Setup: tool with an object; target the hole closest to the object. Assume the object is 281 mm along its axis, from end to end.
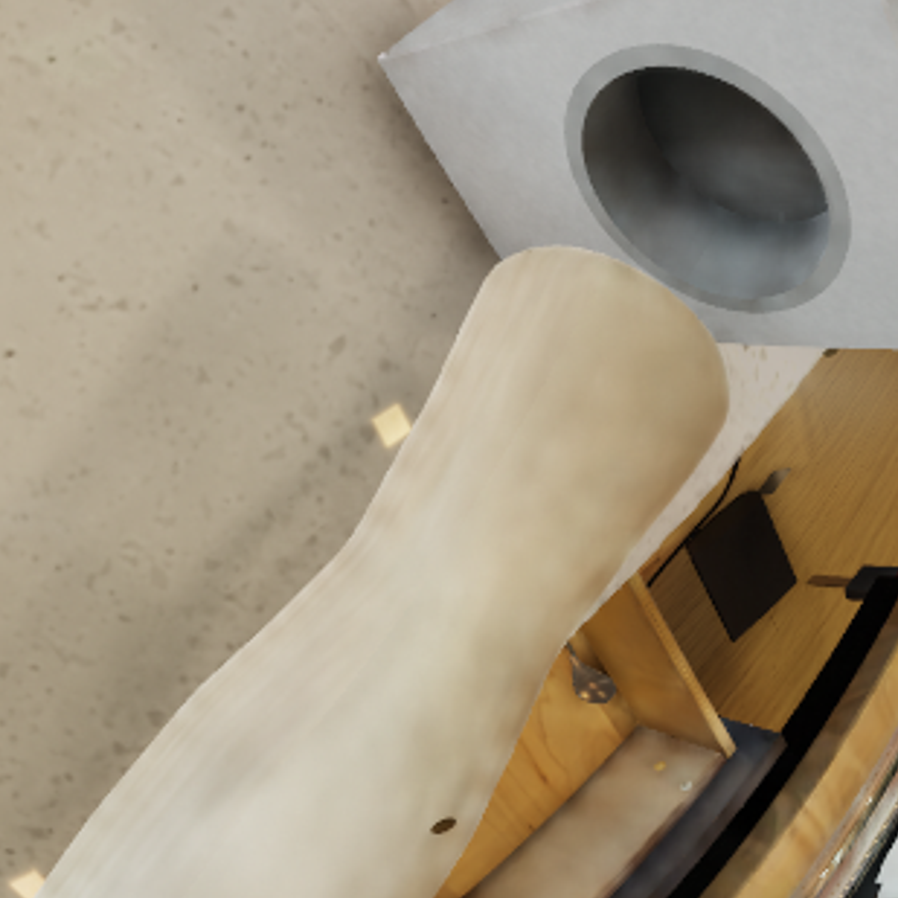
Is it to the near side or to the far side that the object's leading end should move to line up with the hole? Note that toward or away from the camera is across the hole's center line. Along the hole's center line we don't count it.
near side
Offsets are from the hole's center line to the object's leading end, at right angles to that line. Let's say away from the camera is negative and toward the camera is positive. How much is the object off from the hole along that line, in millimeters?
-16.9 mm
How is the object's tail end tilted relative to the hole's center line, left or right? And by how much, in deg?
right, 3°
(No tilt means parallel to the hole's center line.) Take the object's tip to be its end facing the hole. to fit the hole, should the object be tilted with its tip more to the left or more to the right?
right
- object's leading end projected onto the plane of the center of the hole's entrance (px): (671, 252)
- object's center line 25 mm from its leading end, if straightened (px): (533, 456)
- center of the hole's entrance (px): (700, 193)
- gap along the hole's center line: 19.5 mm
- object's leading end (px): (617, 334)
